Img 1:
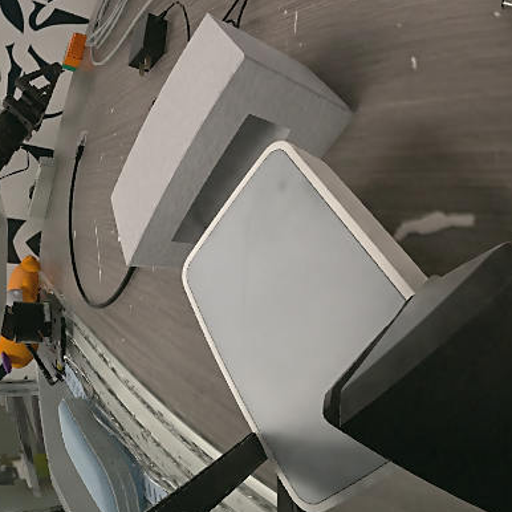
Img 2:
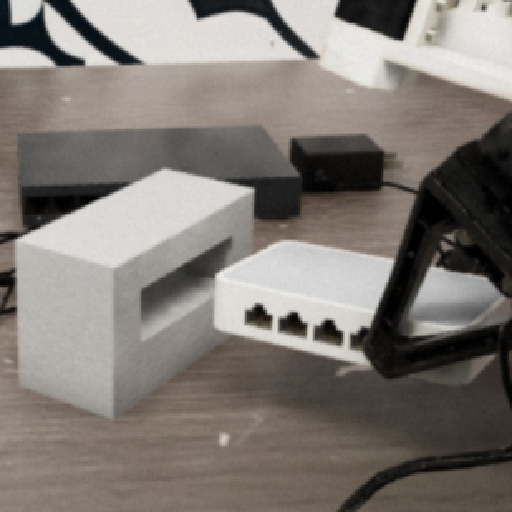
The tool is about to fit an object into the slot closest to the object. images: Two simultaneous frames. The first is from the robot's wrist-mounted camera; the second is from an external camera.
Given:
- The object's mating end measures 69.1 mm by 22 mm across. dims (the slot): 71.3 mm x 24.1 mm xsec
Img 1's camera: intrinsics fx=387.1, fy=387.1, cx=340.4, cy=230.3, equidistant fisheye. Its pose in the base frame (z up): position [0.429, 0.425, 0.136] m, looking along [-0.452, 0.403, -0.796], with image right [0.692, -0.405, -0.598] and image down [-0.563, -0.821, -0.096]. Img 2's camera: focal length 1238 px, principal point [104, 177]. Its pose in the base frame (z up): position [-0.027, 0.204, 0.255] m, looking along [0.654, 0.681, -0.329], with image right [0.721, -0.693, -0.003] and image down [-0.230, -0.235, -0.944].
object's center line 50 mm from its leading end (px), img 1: [307, 317]
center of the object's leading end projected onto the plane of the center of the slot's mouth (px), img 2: [196, 267]
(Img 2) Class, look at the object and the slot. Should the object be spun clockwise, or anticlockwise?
anticlockwise
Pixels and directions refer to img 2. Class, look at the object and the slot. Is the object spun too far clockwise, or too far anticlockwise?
clockwise
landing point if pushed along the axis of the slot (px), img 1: [221, 173]
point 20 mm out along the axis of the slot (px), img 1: [244, 219]
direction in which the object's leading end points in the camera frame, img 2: [-0.84, -0.15, 0.53]
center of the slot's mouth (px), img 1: [227, 187]
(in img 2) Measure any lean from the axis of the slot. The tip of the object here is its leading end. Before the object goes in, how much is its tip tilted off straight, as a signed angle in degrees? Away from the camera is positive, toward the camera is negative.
-2°
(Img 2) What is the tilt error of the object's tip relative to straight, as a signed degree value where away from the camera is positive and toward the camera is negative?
-2°
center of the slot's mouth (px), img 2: [188, 287]
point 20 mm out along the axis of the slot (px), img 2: [229, 299]
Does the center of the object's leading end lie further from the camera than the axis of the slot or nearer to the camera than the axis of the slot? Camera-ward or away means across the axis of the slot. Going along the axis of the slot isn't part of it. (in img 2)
further
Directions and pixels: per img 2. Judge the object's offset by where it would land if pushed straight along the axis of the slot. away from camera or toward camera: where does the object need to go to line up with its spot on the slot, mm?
toward camera, 3 mm
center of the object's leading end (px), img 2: [246, 281]
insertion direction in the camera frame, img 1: [-0.52, -0.71, 0.48]
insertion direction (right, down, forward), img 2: [-0.81, -0.19, 0.56]
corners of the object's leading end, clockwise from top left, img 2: [212, 274], [280, 240], [277, 287], [210, 326]
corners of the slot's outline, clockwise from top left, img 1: [249, 113], [292, 130], [212, 245], [170, 241]
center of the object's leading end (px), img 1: [243, 213]
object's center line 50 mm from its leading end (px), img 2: [360, 305]
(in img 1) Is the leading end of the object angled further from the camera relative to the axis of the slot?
yes
